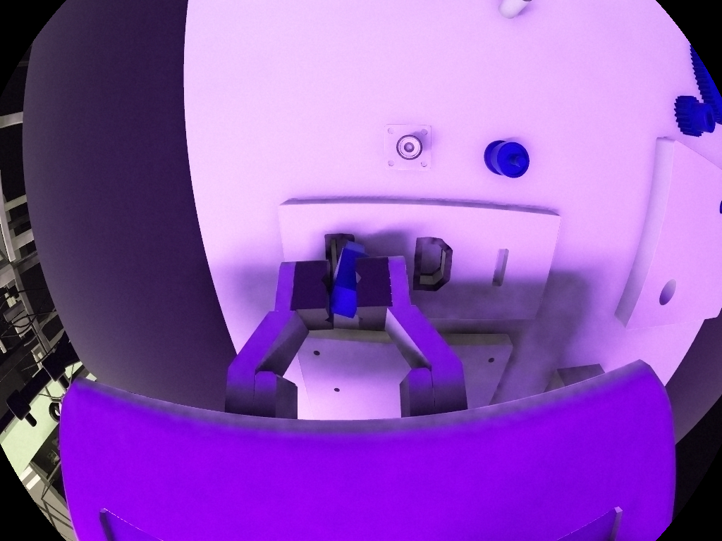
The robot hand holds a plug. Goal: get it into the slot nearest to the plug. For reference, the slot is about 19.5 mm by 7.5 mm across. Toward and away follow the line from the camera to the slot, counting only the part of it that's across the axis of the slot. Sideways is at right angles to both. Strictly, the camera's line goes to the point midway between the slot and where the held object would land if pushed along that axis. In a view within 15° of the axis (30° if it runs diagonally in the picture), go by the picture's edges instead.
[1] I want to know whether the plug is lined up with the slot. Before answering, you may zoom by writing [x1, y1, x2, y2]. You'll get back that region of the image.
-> [290, 210, 410, 330]
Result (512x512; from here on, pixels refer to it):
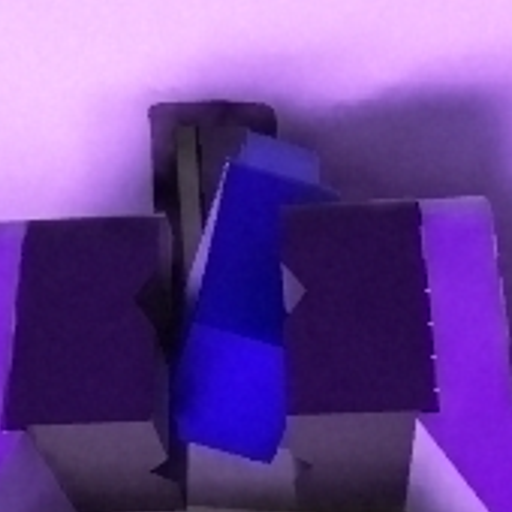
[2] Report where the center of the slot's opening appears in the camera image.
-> (217, 222)
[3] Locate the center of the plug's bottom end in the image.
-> (250, 232)
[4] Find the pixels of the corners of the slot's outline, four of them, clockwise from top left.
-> (172, 124), (251, 125), (260, 314), (186, 310)
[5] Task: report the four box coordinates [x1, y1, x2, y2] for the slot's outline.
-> [172, 124, 260, 314]
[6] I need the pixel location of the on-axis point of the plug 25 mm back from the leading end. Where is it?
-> (234, 381)
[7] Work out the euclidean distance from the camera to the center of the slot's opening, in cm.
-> 11.2 cm
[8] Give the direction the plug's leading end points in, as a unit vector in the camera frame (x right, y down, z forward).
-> [0.00, -0.45, 0.89]
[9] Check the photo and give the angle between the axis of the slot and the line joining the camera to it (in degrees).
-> 27°
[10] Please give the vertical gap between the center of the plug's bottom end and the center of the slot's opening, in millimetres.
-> 4.2 mm
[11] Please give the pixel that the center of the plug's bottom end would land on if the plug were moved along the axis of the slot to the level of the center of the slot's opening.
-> (258, 213)
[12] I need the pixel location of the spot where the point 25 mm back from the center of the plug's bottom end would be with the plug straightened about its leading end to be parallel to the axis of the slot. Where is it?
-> (191, 377)
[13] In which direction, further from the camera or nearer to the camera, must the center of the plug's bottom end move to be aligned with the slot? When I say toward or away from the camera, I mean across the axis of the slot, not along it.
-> Further
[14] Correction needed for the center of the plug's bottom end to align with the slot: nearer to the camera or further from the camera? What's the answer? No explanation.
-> Further
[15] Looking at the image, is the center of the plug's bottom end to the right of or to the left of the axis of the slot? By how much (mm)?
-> Right, 3.2 mm
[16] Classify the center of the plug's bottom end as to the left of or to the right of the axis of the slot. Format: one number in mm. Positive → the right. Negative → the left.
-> 3.2
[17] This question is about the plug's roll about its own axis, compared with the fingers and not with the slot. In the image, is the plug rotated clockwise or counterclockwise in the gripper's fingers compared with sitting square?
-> clockwise
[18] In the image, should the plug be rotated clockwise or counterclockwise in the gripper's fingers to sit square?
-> counterclockwise
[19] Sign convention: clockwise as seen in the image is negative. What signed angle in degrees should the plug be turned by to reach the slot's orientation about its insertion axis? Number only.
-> 20
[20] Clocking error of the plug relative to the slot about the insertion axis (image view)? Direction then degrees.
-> CW 20 deg
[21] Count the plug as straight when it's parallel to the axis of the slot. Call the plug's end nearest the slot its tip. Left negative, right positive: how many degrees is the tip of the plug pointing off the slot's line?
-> -7°
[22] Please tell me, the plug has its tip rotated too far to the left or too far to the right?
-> Too far to the left.
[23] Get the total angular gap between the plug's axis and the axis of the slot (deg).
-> 7°
